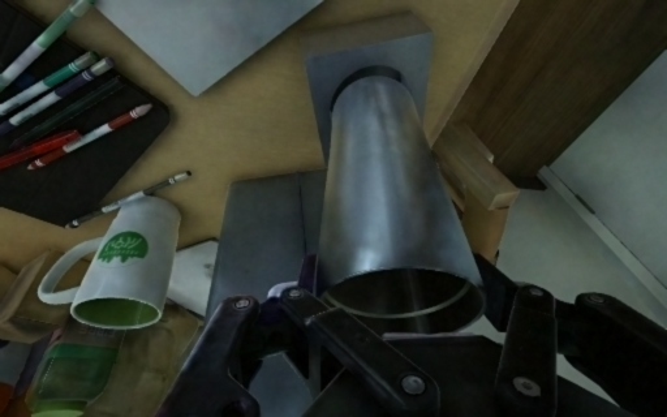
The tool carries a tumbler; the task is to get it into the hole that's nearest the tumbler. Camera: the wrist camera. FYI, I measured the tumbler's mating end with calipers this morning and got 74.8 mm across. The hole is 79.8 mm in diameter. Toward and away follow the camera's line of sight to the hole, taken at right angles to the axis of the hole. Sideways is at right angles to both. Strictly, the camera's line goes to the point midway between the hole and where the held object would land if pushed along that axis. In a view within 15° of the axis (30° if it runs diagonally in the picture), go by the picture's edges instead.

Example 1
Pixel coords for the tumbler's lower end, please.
(372, 116)

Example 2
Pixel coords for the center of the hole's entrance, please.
(371, 108)

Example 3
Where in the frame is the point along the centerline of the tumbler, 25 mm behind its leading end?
(374, 130)

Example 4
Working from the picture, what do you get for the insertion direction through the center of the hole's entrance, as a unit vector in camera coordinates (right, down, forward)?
[-0.15, -0.74, 0.66]

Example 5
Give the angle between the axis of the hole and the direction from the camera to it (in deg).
33

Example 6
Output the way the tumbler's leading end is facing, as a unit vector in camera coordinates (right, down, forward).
[0.03, -0.71, 0.70]

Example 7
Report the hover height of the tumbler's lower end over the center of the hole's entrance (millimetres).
14

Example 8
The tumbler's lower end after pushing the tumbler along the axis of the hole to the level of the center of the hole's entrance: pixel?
(369, 108)

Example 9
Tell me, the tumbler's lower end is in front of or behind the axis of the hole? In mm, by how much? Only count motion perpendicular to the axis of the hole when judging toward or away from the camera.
1 mm in front

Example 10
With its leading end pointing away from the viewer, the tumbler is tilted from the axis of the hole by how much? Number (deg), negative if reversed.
+7

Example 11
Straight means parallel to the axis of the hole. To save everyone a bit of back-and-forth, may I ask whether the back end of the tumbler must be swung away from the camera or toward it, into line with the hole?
Away
